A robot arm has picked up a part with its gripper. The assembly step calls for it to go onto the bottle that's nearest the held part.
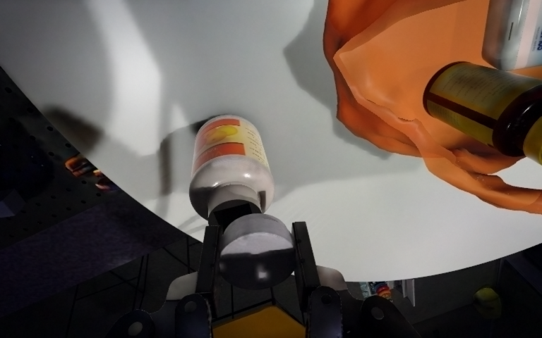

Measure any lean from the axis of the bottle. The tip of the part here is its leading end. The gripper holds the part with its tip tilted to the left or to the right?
The tip is tilted to the right.

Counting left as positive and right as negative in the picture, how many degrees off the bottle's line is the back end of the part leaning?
4°

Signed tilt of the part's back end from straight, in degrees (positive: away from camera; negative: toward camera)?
-7°

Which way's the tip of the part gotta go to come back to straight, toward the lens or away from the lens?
Toward
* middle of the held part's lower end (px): (256, 240)
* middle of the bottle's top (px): (235, 219)
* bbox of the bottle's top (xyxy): [208, 199, 262, 238]
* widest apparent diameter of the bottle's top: 55 px
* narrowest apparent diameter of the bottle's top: 38 px
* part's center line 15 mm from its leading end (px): (257, 261)
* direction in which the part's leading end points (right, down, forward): [-0.10, -0.48, 0.87]
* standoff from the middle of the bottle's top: 17.3 mm
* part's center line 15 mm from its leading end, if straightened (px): (260, 263)
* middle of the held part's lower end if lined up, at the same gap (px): (237, 242)
